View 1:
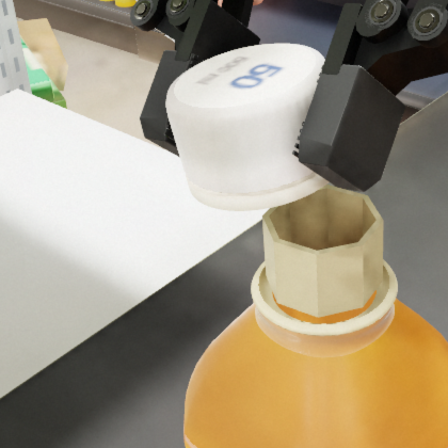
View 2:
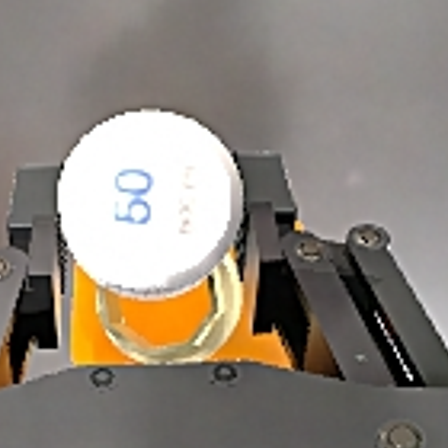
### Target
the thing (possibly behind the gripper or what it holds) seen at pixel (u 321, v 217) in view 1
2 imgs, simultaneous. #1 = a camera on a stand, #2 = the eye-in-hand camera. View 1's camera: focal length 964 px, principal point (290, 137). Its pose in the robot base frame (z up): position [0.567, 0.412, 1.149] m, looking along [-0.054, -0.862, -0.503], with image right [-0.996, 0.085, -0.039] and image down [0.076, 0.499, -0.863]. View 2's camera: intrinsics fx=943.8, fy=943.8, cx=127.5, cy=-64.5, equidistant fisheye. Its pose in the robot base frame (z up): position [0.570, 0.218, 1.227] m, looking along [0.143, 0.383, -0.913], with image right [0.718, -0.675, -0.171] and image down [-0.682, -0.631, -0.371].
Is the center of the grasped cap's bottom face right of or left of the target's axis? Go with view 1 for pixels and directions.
left
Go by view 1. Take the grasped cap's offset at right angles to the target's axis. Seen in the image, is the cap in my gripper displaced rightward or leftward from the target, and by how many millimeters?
Leftward, 11 mm
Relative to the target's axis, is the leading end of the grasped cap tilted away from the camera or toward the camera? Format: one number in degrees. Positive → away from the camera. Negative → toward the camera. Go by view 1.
-3.1
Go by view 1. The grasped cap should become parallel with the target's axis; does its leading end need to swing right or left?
left
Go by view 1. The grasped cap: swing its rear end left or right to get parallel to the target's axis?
right
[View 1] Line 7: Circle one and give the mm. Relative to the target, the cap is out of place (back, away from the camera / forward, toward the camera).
Forward, toward the camera, 11 mm
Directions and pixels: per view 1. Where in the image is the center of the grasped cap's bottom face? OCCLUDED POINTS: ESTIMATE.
(268, 167)
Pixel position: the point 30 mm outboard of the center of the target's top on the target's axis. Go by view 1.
(318, 96)
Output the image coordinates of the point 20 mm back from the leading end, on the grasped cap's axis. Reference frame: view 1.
(245, 77)
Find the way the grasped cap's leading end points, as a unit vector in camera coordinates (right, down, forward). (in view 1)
[0.21, 0.87, 0.45]
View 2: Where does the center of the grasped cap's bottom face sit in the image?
(149, 216)
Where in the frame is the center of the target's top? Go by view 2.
(157, 295)
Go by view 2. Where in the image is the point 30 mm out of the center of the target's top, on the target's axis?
(133, 295)
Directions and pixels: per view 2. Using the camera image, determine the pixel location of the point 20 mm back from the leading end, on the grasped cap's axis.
(150, 198)
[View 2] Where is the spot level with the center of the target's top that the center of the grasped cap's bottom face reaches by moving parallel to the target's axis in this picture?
(163, 224)
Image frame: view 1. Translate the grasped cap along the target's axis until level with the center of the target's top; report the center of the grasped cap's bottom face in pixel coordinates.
(273, 249)
